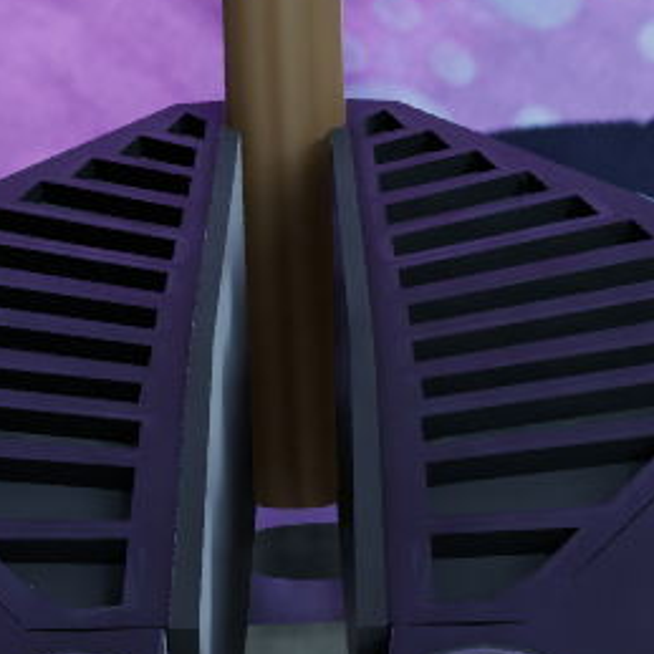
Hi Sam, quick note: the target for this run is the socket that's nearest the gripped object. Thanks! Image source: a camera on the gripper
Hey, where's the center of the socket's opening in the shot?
(324, 550)
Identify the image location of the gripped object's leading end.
(296, 499)
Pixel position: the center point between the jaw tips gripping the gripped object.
(291, 309)
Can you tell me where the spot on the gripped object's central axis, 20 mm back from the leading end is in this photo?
(288, 211)
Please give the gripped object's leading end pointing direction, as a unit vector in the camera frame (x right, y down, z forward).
[0.02, 0.90, 0.44]
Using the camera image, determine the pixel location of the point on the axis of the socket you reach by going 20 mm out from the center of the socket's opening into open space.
(316, 267)
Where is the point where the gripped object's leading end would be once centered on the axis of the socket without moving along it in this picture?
(323, 510)
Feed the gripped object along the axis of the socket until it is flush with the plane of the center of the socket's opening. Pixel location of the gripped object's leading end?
(297, 539)
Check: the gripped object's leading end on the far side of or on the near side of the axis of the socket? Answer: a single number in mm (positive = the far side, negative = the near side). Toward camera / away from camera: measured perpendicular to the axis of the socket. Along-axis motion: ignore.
1.7
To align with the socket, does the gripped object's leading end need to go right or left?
Right
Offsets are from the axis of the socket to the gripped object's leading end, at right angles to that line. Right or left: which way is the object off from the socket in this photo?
It's off to the left.
